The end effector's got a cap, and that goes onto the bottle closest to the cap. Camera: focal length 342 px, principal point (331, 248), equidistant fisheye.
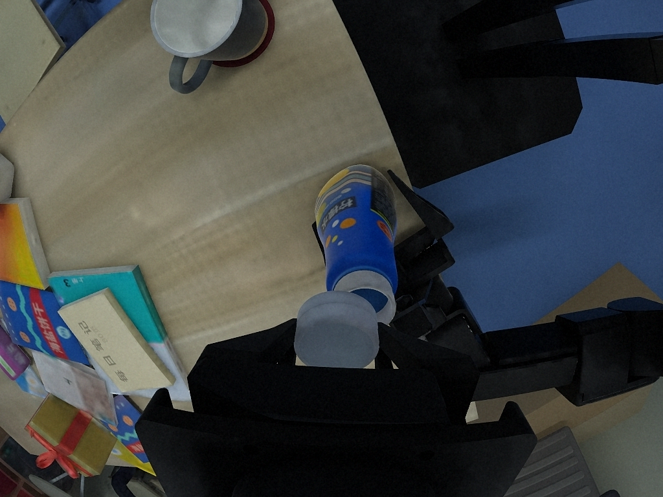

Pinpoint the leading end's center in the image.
(337, 321)
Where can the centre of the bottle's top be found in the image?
(364, 311)
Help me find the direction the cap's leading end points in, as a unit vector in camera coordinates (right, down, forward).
[0.03, -0.51, 0.86]
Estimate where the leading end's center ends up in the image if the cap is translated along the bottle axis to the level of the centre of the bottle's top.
(337, 308)
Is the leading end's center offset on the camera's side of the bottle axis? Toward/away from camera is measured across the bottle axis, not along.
yes
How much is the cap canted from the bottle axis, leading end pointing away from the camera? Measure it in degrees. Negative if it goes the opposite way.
-5
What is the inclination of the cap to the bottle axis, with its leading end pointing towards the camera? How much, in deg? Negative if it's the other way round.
5
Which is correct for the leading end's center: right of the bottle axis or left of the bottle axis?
left
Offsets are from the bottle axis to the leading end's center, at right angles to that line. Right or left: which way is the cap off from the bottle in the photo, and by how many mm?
Left, 14.5 mm
